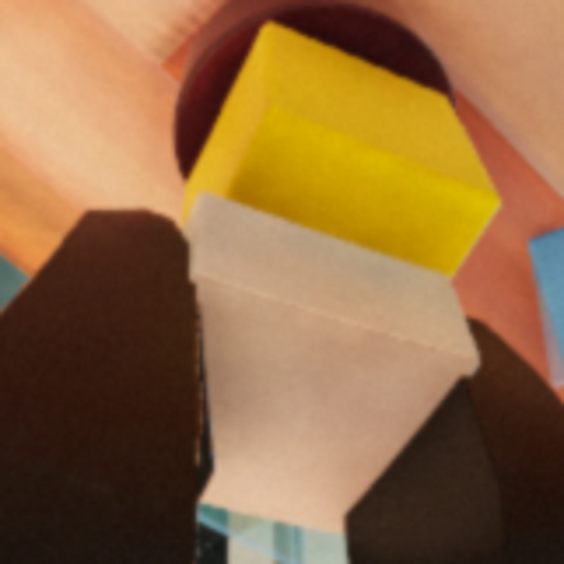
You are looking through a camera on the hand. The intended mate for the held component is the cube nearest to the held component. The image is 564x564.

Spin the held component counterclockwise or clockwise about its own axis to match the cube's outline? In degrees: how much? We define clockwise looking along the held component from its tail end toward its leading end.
clockwise, 1°
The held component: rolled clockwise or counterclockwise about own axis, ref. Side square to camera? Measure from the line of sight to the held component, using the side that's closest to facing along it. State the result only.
clockwise
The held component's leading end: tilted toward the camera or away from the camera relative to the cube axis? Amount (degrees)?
away, 1°
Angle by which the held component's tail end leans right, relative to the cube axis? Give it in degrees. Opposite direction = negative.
1
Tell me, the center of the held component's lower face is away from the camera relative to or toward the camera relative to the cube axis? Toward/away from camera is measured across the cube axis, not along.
away
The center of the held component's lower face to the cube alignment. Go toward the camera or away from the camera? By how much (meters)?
toward, 0.0054 m
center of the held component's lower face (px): (273, 334)
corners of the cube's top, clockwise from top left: (269, 106), (508, 200), (383, 381), (164, 311)
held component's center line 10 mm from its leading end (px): (277, 397)
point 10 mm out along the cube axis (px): (342, 319)
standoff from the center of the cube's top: 0.0051 m
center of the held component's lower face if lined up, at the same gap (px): (337, 289)
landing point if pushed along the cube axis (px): (272, 305)
